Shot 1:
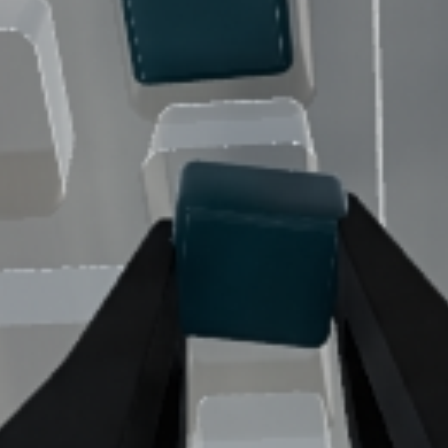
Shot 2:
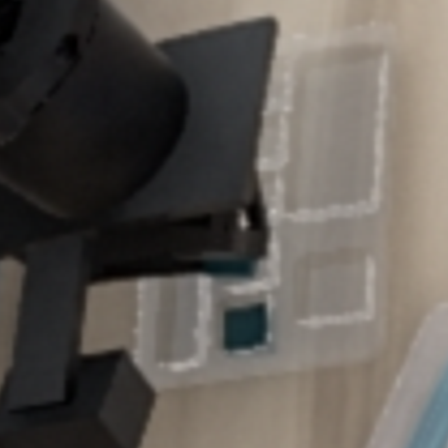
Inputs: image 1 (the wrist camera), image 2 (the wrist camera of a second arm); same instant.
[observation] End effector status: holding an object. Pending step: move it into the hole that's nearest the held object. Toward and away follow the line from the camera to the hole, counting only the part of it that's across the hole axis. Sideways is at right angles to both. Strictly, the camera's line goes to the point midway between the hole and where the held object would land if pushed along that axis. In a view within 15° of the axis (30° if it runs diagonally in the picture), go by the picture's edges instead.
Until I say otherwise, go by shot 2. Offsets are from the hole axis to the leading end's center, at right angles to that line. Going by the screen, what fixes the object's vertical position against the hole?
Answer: Bring it higher
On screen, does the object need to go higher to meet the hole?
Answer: Yes
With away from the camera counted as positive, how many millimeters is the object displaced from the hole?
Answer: 1.9 mm
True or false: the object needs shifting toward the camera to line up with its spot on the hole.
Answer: True
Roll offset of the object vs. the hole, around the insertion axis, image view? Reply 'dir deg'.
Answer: cw 11
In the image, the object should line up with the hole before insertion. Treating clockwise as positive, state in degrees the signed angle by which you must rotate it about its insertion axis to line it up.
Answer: -11°
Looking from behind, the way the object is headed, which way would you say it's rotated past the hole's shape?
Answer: Clockwise.
